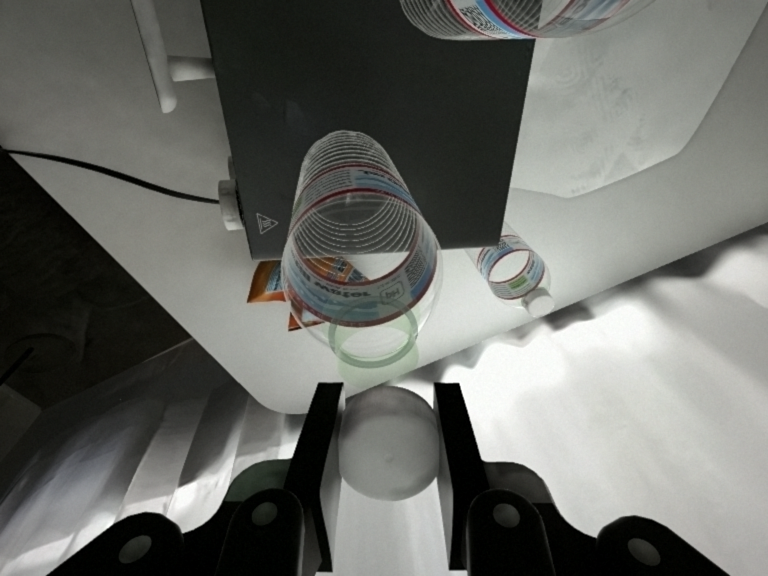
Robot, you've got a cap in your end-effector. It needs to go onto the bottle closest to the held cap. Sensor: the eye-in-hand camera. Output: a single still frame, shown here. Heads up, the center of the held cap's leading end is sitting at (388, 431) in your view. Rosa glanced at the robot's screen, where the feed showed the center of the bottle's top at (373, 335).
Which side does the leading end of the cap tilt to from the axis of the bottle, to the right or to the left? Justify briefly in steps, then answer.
Leading end at (388, 431)
10 mm back along its center line: (388, 455)
If it were straight, that would be at (394, 464)
The difference has a component of 4.0 px to the left
At about 4.04 px/mm, that's 4.0 / 4.04 = 1.0 mm
Its tail end leans asin(1.0 / 10) = 6° that way, so its leading end points to the right
Answer: right

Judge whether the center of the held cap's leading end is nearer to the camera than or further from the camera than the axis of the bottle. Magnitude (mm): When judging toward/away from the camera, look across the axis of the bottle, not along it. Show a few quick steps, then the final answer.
Leading end at (388, 431), bottle at (373, 335)
Gap along the axis ≈ 25.6 mm
Pushed straight on, it lands at (378, 365)
Its miss has a component of 29.9 px further from the camera
Scale that way ≈ 2.37 px/mm
Offset = 29.9 / 2.37 = 12.6 mm
Answer: 12.6 mm further

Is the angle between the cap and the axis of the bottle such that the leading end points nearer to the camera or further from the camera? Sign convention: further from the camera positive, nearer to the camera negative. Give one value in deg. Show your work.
If it were straight, the cap would be seen about 53° from end-on
It's seen about 34° from end-on
Its tail end leans 53 - 34 = 19° nearer to the camera, so its leading end points further from the camera
Answer: 19

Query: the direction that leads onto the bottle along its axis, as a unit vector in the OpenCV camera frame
[-0.12, -0.53, 0.84]
